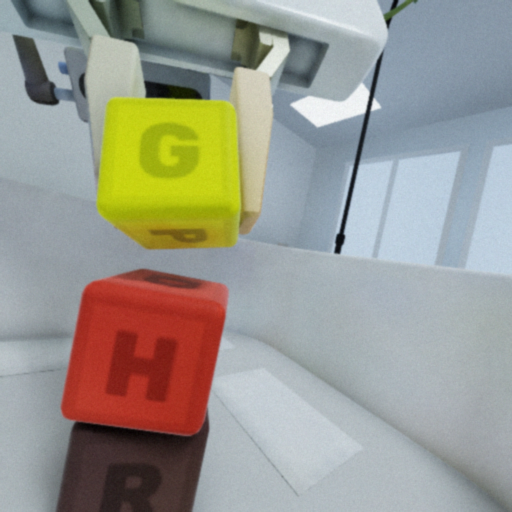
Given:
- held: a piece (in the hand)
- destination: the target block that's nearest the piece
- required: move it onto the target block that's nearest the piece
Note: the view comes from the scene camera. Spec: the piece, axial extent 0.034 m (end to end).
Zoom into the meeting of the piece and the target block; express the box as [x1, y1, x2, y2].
[50, 90, 310, 350]
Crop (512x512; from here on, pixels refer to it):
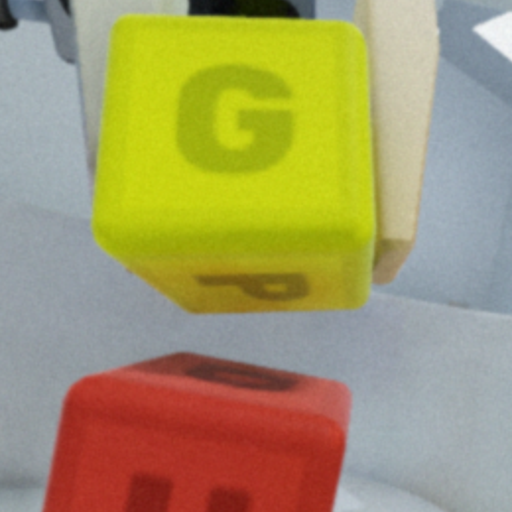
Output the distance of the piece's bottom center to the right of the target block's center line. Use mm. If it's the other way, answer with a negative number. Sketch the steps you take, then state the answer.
Bottom at [260, 288], target block at [243, 378]
Gap along the axis ≈ 13.9 mm
Pushed straight on, it lands at [242, 377]
Its miss has a component of 1.1 px to the left
Scale that way ≈ 6.86 px/mm
Offset = 1.1 / 6.86 = 0.2 mm
Answer: -0.2
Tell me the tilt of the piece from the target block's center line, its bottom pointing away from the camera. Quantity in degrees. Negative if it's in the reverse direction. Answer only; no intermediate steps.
-19
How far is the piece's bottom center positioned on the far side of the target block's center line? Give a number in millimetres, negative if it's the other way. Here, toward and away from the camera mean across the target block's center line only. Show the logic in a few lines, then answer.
Bottom at [260, 288], target block at [243, 378]
Gap along the axis ≈ 13.9 mm
Pushed straight on, it lands at [242, 377]
Its miss has a component of 0.1 px further from the camera
Scale that way ≈ 1.27 px/mm
Offset = 0.1 / 1.27 = 0.1 mm
Answer: 0.1
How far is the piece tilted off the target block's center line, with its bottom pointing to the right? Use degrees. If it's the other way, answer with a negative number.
10
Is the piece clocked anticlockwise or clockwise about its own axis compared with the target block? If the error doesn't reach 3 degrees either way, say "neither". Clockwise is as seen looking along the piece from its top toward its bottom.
neither
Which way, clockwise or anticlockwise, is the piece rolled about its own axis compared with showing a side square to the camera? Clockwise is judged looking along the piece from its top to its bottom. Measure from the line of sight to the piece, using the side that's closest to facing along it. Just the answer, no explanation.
clockwise
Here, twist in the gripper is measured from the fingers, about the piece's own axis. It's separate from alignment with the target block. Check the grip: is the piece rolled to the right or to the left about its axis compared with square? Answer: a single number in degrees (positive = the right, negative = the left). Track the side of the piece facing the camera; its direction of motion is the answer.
-10
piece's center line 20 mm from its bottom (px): [261, 170]
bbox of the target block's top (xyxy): [69, 347, 350, 423]
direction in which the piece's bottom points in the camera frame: [0.06, 0.97, -0.22]
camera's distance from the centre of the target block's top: 7.8 cm
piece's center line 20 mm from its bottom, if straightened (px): [286, 158]
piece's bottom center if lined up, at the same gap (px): [261, 289]
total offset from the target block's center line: 0.2 mm
